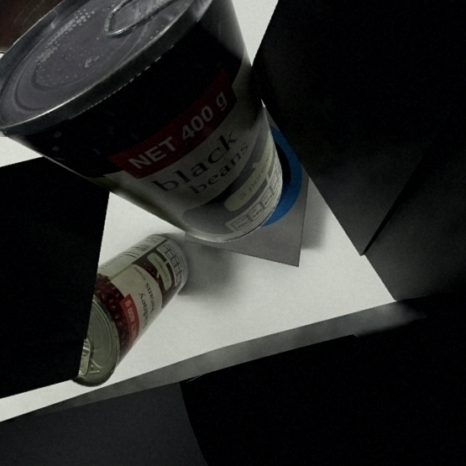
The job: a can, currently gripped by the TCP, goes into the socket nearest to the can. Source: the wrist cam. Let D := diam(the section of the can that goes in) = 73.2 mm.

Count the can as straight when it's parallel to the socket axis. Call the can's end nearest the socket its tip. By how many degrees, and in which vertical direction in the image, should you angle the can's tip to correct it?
33.2° up
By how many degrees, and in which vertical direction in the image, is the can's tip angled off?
33.2° down
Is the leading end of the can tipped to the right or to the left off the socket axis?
right
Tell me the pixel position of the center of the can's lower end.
(224, 184)
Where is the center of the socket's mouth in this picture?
(244, 174)
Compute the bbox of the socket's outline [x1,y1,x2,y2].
[203, 130, 290, 218]
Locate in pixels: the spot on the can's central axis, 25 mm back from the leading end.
(209, 165)
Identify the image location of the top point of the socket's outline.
(244, 130)
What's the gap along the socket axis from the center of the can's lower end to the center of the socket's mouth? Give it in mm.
Hard to tell from nearly end-on: about 51 to 71 mm. A side view would help.
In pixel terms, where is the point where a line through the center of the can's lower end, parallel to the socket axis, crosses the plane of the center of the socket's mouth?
(243, 174)
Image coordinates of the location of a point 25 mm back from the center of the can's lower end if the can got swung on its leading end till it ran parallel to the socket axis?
(210, 191)
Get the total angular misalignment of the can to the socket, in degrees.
33.8
